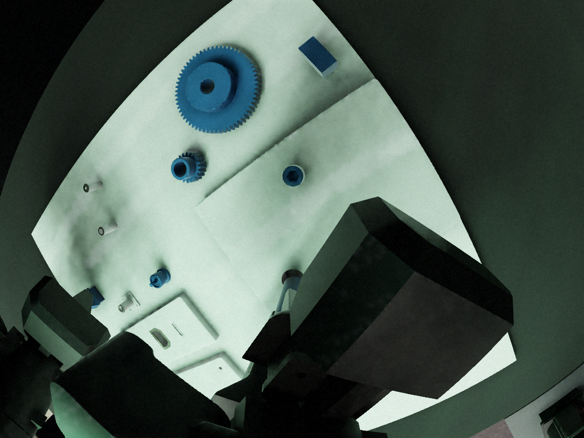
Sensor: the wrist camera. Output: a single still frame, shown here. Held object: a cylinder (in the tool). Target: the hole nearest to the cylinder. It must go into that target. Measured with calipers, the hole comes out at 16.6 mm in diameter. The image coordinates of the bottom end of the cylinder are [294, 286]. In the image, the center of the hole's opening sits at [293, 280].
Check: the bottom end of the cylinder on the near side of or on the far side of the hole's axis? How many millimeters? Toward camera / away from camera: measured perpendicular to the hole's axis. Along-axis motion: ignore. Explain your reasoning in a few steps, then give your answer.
Leading end at [294, 286], hole at [293, 280]
Gap along the axis ≈ 2.3 mm
Pushed straight in, it lands at [295, 284]
Its miss has a component of 3.4 px to the far side
Scale that way ≈ 1.27 px/mm
Offset = 3.4 / 1.27 = 2.7 mm
=> 2.7 mm to the far side

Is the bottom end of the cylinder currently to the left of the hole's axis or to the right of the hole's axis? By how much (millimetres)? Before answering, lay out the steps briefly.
Leading end at [294, 286], hole at [293, 280]
Gap along the axis ≈ 2.3 mm
Pushed straight in, it lands at [295, 284]
Its miss has a component of 3.2 px right
Scale that way ≈ 1.44 px/mm
Offset = 3.2 / 1.44 = 2.2 mm
=> 2.2 mm right

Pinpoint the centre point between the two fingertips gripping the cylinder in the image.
[287, 305]

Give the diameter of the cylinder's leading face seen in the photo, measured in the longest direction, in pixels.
23

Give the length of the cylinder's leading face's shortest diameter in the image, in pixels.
20

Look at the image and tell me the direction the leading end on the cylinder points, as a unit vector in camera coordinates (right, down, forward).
[0.12, -0.29, 0.95]
